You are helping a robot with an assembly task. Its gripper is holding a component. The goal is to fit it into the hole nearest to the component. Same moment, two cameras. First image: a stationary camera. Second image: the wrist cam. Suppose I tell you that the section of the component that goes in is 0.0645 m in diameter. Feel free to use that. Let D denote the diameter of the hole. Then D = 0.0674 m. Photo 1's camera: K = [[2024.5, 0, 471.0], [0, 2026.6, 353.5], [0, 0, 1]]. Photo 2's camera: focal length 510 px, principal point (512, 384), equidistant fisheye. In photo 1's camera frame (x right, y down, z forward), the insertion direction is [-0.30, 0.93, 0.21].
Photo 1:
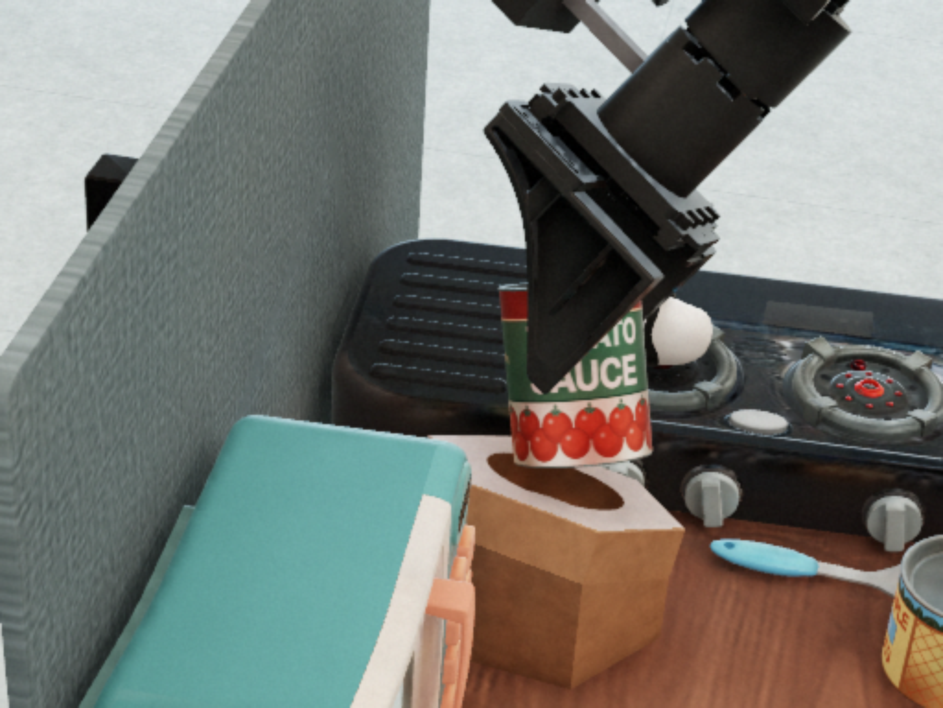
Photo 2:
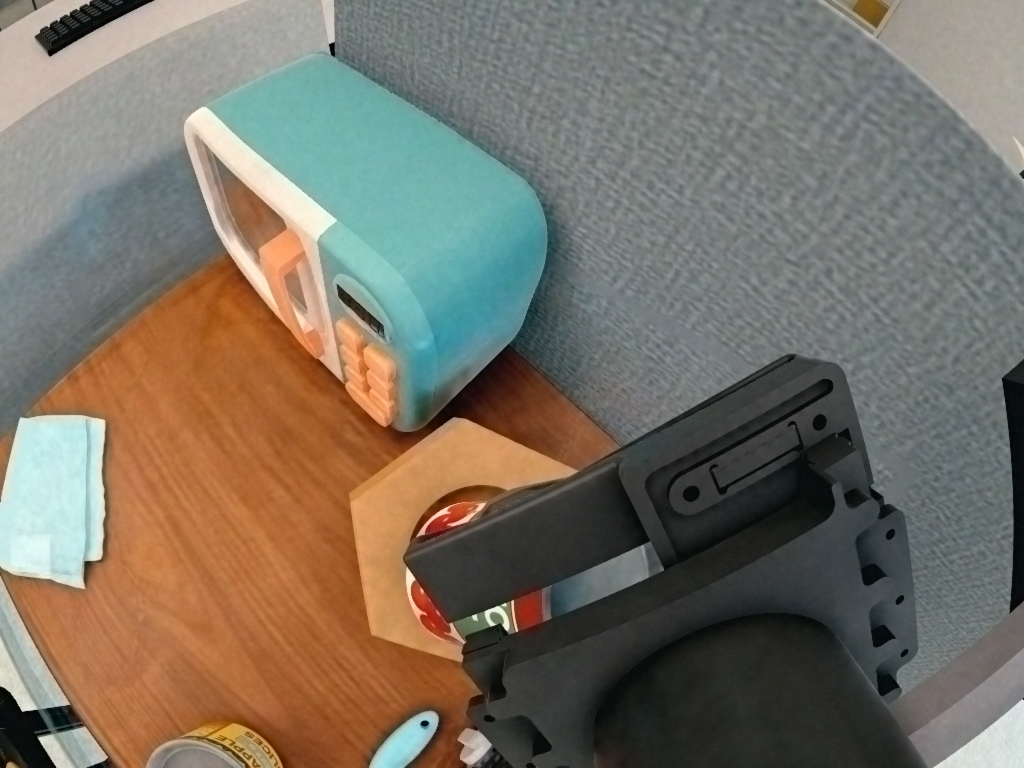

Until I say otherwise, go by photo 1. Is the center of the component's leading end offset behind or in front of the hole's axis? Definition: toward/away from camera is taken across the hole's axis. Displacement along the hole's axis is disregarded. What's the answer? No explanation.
in front

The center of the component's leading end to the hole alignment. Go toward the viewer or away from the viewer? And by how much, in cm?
away, 0.27 cm
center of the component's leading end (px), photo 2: (470, 574)
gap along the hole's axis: 1.54 cm
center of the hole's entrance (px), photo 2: (479, 554)
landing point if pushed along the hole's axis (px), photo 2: (461, 564)
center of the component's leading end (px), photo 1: (583, 457)
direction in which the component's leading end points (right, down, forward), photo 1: [0.08, 0.99, 0.08]
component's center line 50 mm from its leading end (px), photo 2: (549, 583)
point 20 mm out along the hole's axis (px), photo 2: (491, 567)

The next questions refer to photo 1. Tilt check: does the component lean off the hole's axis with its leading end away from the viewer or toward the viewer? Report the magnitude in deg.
toward, 6 degrees

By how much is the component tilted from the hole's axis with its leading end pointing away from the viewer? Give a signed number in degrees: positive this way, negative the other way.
-6
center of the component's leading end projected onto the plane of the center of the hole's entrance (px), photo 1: (573, 488)
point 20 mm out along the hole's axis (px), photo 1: (568, 441)

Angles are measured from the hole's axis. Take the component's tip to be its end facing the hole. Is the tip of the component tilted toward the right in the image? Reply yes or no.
yes

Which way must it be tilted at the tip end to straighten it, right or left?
left
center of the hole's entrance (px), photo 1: (555, 480)
